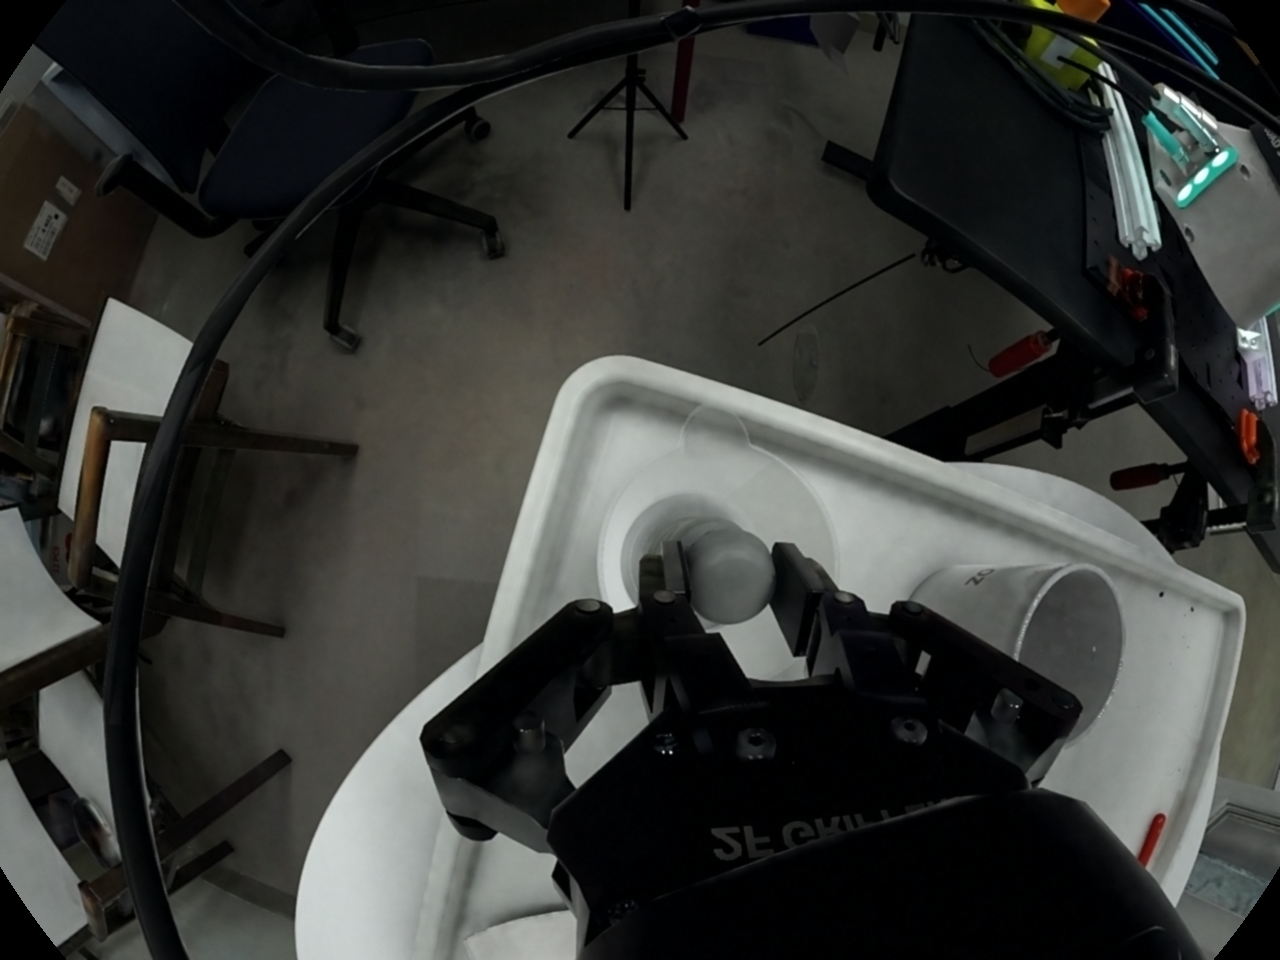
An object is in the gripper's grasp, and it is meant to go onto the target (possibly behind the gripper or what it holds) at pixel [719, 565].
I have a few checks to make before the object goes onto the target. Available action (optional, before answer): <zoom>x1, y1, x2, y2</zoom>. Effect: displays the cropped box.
<zoom>660, 490, 800, 630</zoom>
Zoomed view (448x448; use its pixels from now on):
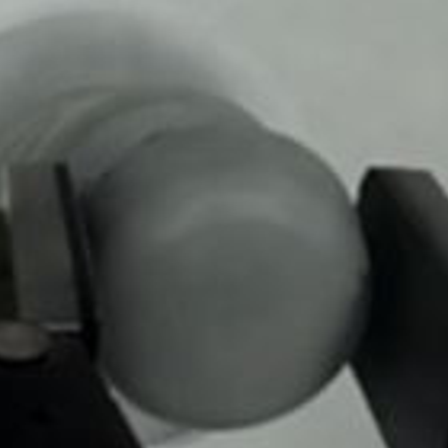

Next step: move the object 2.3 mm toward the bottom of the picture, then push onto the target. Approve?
Not yet. That move goes the wrong way. Swing the object's tail end 24° toward the top of the picture, pivoting on its leading end. Shift the object 2.3 mm toward the top of the picture. Then push it straight on.

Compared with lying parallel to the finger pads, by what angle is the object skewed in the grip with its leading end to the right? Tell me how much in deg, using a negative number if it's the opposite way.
0
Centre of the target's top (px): (190, 241)
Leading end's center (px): (214, 264)
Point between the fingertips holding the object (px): (206, 255)
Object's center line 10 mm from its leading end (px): (230, 309)
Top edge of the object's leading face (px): (224, 123)

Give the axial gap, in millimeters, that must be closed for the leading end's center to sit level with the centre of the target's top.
Can't tell exactly from nearly end-on: roughly 0 to 16 mm. A side view would settle it.
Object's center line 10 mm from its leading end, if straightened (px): (235, 267)
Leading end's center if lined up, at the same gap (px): (209, 242)
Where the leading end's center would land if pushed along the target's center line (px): (194, 262)
